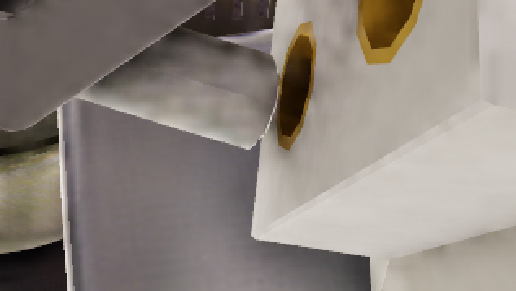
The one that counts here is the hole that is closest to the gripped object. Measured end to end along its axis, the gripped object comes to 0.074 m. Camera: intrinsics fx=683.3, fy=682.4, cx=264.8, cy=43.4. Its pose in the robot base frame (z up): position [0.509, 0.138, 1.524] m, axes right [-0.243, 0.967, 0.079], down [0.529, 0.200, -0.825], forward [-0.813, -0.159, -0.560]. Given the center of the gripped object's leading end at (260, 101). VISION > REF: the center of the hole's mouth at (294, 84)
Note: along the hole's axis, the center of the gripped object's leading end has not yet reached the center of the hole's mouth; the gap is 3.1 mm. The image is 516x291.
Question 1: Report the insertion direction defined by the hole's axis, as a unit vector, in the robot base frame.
[-0.29, 0.94, -0.21]

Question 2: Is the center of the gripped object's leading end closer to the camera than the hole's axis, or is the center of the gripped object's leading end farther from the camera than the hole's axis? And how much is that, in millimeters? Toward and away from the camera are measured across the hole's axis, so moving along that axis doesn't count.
2.1 mm farther

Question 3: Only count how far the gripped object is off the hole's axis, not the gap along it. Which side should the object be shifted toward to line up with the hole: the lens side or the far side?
the lens side

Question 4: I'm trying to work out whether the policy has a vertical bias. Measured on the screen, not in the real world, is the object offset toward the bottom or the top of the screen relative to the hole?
Bottom

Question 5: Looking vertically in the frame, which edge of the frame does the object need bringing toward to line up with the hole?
The top edge

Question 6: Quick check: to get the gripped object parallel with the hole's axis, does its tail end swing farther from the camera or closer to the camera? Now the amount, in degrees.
9° farther

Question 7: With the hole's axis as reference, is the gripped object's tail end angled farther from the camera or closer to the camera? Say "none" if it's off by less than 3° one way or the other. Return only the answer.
Closer

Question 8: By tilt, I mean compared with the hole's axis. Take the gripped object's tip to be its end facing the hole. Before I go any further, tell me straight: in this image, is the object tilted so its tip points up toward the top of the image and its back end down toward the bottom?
No

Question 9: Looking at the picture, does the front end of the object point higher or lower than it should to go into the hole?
lower

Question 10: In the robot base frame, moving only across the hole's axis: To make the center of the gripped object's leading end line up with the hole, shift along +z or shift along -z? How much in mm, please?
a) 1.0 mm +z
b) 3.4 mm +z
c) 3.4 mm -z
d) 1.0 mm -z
b
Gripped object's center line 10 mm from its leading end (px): (178, 77)
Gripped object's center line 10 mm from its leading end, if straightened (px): (174, 85)
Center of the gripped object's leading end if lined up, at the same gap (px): (268, 79)
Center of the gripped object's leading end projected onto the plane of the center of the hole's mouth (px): (285, 106)
